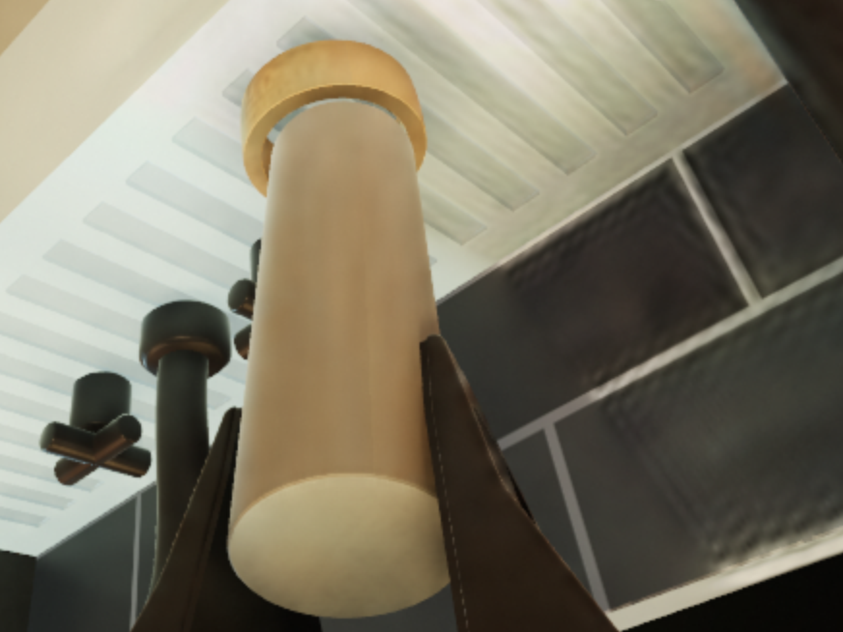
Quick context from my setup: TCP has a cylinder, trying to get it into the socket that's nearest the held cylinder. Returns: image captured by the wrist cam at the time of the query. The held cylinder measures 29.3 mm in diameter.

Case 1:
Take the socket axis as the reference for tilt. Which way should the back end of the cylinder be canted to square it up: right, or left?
It should be canted right.
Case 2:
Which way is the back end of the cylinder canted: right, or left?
It's canted left.
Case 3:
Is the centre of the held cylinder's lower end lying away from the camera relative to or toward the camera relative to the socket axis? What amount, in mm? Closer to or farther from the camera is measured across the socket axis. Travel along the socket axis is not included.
Toward, 7.6 mm
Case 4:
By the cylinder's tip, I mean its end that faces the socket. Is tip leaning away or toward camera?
away
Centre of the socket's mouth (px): [336, 155]
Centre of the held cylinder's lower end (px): [343, 163]
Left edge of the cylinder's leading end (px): [272, 171]
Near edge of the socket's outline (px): [327, 99]
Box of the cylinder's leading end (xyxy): [271, 99, 414, 221]
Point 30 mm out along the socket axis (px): [352, 262]
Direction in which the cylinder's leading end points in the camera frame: [-0.02, -0.56, 0.83]
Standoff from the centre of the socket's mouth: 10.2 mm
